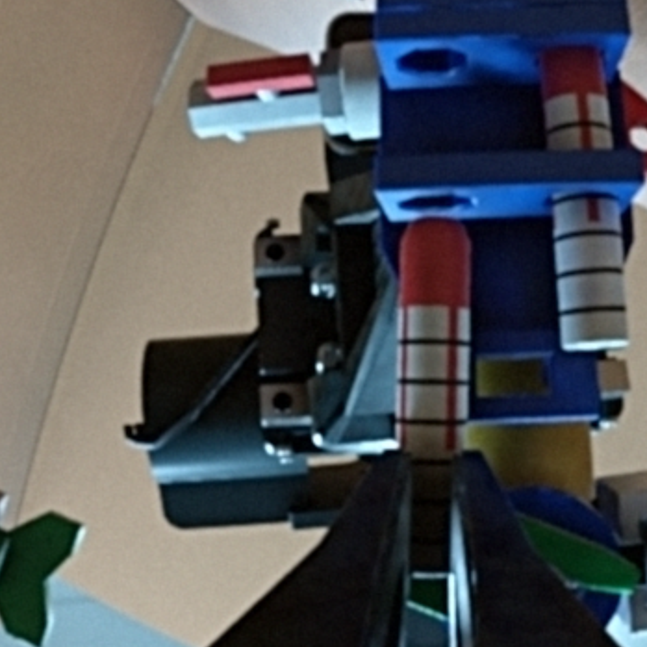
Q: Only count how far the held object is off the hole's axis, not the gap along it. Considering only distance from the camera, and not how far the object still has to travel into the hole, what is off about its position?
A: It is too close to the camera

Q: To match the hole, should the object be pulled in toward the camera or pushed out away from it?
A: Pushed out

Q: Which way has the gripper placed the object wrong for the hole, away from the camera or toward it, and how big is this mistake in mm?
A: Toward the camera, 3.0 mm.

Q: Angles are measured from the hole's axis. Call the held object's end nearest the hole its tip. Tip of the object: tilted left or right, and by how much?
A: Right by 4°
